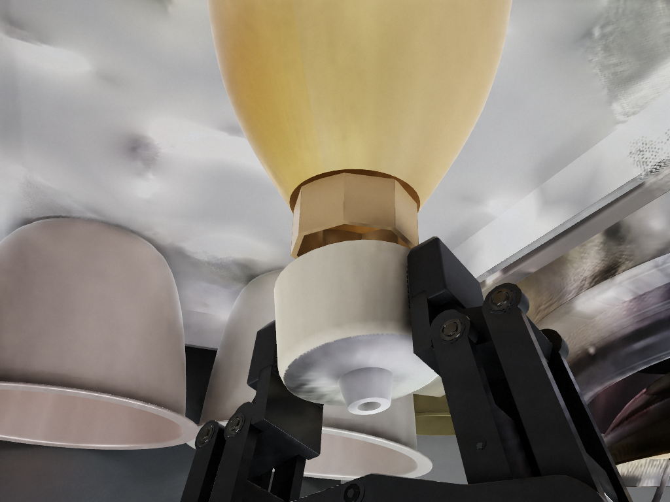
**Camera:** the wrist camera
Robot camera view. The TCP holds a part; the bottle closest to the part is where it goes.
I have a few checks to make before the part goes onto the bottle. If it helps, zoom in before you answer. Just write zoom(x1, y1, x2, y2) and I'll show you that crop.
zoom(160, 172, 490, 502)
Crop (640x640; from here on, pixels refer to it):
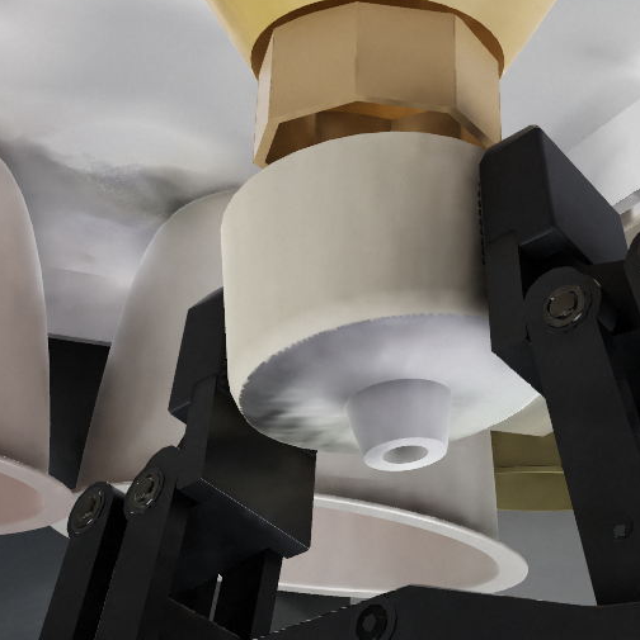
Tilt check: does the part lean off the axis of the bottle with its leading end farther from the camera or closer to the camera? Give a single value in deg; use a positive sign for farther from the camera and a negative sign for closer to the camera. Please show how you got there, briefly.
If it were straight, the part would be seen about 66° from end-on
It's seen about 57° from end-on
Its back end leans 66 - 57 = 9° closer to the camera, so its leading end points farther from the camera
Answer: 9
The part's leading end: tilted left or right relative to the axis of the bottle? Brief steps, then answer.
Leading end at (371, 216)
30 mm back along its center line: (402, 447)
If it were straight, that would be at (367, 463)
The difference has a component of 34.0 px right
At about 9.17 px/mm, that's 34.0 / 9.17 = 3.7 mm
Its back end leans asin(3.7 / 30) = 7° that way, so its leading end points left
Answer: left
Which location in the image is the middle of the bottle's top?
(375, 156)
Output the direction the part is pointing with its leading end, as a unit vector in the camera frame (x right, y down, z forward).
[-0.09, -0.80, 0.60]
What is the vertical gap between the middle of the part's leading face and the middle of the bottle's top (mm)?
8.3 mm
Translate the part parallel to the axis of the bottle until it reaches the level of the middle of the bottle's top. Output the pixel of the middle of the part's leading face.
(372, 155)
